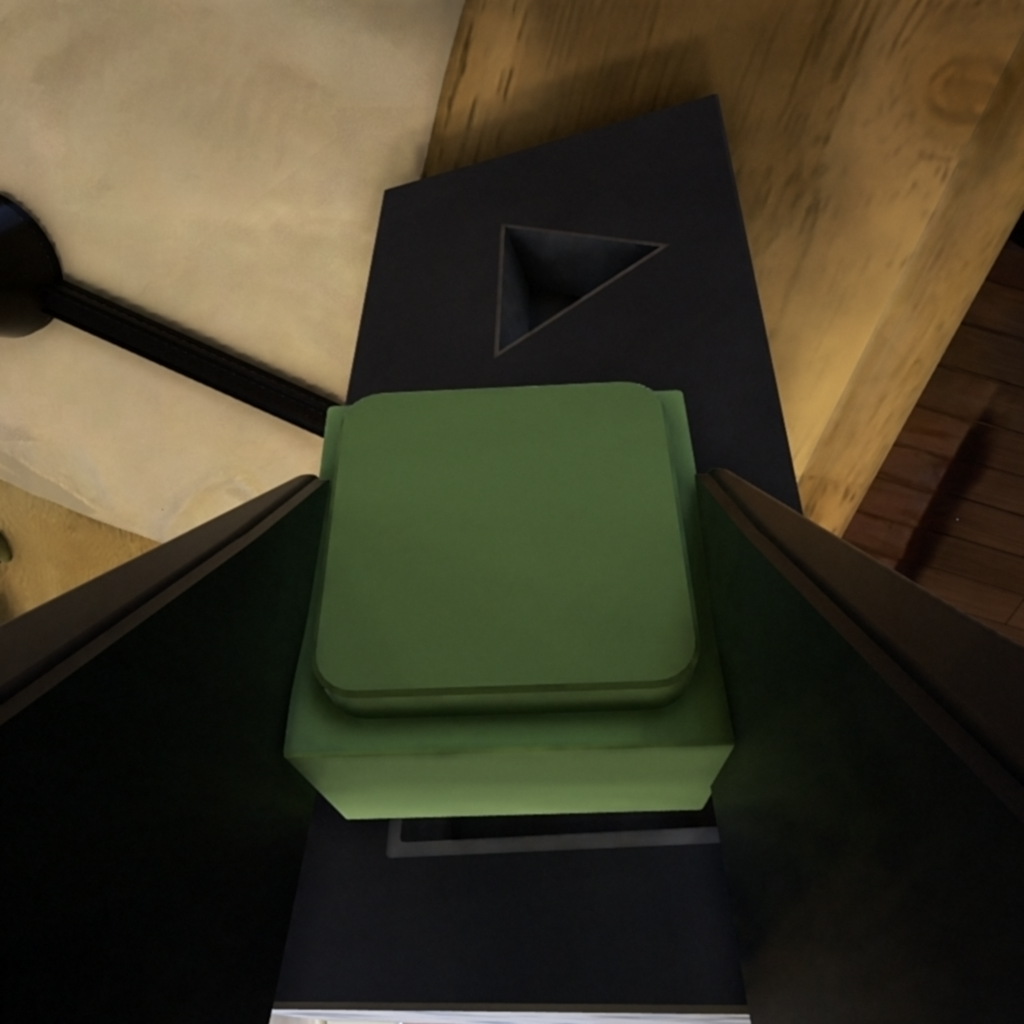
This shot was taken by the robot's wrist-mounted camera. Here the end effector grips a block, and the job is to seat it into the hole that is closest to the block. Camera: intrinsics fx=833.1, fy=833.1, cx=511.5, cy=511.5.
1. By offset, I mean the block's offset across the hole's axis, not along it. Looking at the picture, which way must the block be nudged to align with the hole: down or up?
Up
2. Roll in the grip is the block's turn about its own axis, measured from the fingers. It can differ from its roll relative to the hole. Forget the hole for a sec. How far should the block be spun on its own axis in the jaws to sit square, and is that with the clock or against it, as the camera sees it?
2 degrees with the clock
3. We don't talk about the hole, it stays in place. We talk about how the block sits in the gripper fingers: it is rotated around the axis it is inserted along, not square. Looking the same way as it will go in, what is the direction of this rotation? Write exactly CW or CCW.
CCW
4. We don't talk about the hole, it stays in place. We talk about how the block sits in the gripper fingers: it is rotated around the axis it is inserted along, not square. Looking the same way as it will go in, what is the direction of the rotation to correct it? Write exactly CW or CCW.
CW
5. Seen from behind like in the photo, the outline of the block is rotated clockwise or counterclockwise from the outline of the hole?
counterclockwise
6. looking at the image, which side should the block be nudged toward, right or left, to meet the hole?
left
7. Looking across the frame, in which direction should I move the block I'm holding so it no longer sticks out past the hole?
To the left.
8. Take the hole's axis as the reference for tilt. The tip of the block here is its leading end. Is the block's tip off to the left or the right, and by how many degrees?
The left, 15°
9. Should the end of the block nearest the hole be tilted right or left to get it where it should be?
right
